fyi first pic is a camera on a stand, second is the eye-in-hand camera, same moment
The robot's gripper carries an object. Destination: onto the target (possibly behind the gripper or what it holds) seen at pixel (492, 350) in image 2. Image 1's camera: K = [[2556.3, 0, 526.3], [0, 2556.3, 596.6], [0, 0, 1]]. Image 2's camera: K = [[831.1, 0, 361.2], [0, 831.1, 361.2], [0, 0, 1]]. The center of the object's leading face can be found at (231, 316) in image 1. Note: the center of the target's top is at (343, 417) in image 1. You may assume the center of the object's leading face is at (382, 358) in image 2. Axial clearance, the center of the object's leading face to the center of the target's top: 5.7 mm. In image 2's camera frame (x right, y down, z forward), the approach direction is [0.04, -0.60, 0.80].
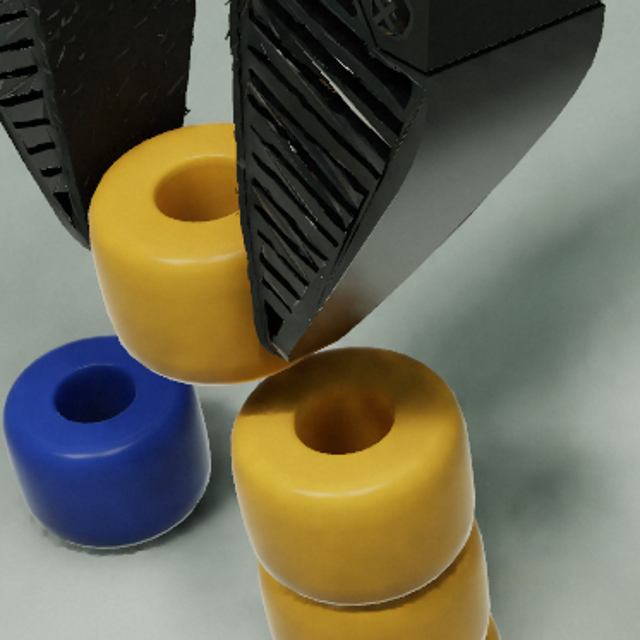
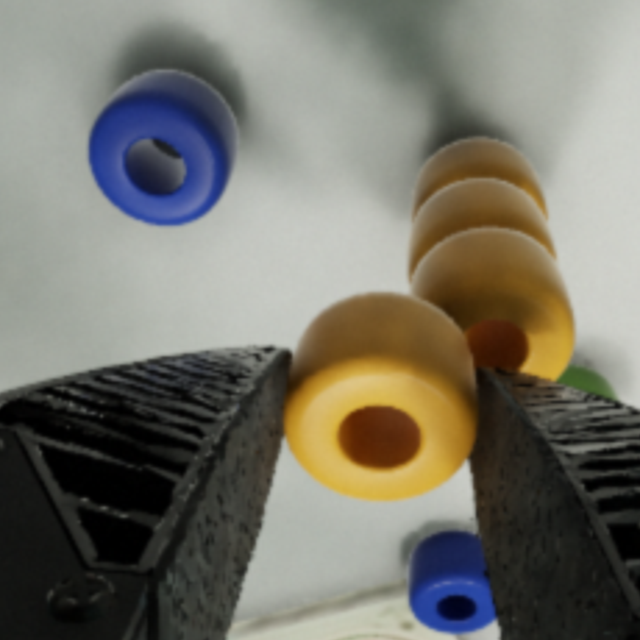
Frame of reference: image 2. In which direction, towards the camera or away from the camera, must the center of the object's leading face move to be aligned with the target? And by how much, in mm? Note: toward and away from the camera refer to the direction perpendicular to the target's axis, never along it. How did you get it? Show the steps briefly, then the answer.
Image 2: leading end at (382, 358), target at (492, 350)
Image 1: leading end at (231, 316), target at (343, 417)
Let g be the gap along the axis, d the offset away from image 2's camera, and s the offset to the right in image 2
s ≈ -17.6 mm
In image 2 it looks -1.2 mm out along the axis: 0.59 g + 0.8 d + 0.09 s = -1.2
In image 1 it looks 14.0 mm out along the axis: 0.73 g - 0.52 d - 0.44 s = 14.0
Solving: g = 5.8 mm, d = -3.8 mm
Final answer: 3.8 mm away
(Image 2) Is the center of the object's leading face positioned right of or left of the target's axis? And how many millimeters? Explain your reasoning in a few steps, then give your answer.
Leading end at (382, 358), target at (492, 350)
Gap along the axis ≈ 5.7 mm
Pushed straight on, it lands at (383, 337)
Its miss has a component of 108.4 px left
Scale that way ≈ 6.15 px/mm
Offset = 108.4 / 6.15 = 17.6 mm
Final answer: 17.6 mm left
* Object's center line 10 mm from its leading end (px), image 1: (217, 250)
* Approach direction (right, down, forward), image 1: [0.08, 0.67, 0.74]
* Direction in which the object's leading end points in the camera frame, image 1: [0.07, 0.68, 0.73]
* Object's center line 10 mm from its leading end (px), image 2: (381, 398)
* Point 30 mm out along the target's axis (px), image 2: (511, 481)
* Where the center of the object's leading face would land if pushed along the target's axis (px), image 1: (239, 351)
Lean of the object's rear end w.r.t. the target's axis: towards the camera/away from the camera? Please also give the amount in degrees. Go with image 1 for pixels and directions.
1° away
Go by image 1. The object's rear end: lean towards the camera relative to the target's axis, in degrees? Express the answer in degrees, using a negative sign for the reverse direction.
-1
